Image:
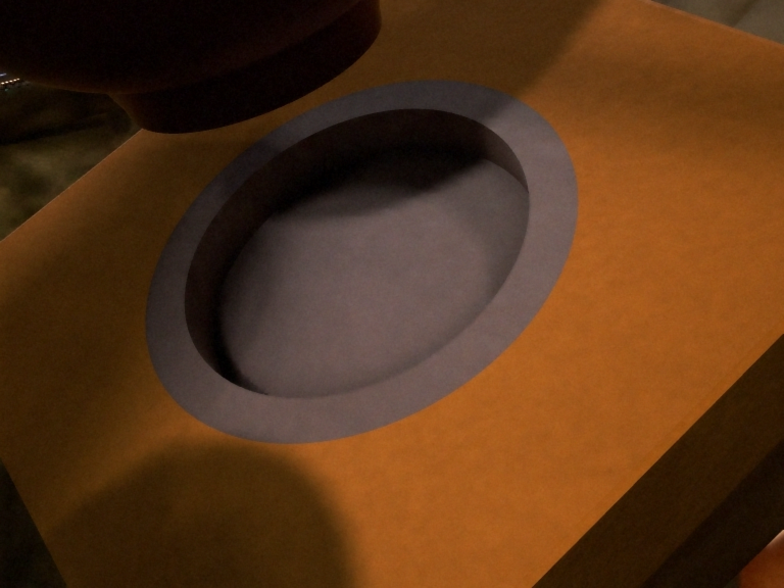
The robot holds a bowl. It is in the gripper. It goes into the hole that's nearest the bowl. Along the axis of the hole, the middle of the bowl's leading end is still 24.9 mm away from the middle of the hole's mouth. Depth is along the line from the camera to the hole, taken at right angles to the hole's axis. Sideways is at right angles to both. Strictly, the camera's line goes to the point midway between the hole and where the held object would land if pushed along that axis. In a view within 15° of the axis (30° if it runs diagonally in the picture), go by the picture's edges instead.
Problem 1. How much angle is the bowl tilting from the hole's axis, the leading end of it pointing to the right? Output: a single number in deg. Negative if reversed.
-7
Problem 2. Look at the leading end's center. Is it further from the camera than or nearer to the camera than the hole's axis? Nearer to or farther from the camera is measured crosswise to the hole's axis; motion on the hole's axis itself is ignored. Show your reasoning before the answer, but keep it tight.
Leading end at [254, 60], hole at [348, 238]
Gap along the axis ≈ 24.9 mm
Pushed straight in, it lands at [308, 152]
Its miss has a component of 94.4 px further from the camera
Scale that way ≈ 3.17 px/mm
Offset = 94.4 / 3.17 = 29.8 mm
So: further
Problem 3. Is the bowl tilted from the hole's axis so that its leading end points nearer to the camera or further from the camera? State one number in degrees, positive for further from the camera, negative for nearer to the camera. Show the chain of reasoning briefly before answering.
Leading end at [254, 60]
10 mm back along its center line: [233, 11]
If it were straight, that would be at [229, 18]
The difference has a component of 4.5 px further from the camera
At about 2.62 px/mm, that's 4.5 / 2.62 = 1.7 mm
Its back end leans asin(1.7 / 10) = 10° that way, so its leading end points nearer to the camera
So: -10
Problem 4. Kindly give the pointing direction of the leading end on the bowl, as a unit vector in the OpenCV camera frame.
[0.30, 0.75, 0.59]
